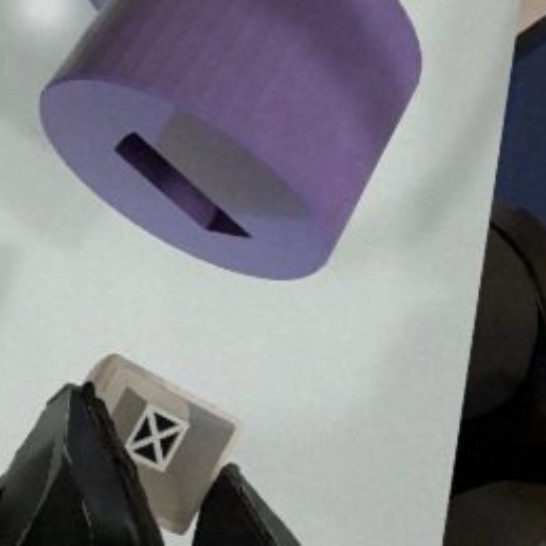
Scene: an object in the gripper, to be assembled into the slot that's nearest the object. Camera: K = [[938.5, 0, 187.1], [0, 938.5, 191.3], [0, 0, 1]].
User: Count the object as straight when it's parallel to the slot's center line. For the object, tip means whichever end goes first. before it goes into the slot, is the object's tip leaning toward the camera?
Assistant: yes
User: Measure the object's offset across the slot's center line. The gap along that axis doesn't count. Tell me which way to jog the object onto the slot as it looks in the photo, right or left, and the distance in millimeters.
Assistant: Left, 12.6 millimeters
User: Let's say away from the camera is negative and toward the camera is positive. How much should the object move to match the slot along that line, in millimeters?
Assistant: +5.6 mm
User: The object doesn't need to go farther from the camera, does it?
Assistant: No, it doesn't.
